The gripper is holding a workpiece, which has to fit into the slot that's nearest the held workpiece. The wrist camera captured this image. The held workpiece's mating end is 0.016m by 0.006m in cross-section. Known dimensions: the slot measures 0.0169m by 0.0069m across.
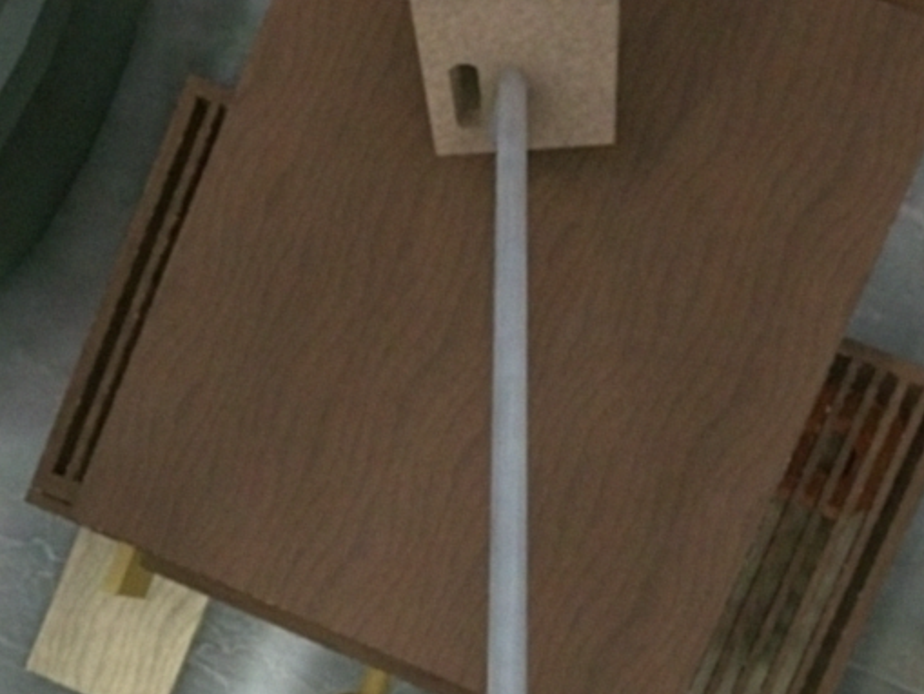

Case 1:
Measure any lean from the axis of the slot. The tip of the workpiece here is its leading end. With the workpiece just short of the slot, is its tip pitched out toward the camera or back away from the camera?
Back away from the camera
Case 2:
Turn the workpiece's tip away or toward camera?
toward
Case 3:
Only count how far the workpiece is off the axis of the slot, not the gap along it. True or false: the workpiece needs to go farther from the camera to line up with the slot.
True
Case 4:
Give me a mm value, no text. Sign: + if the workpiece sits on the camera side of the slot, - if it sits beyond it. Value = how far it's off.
1.1
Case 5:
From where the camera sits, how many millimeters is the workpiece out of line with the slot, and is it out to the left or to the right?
9.7 mm, to the right
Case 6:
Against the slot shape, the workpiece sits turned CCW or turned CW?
CW
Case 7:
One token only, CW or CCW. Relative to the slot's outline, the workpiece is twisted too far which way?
CW
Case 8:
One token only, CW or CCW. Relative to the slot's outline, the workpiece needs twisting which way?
CCW
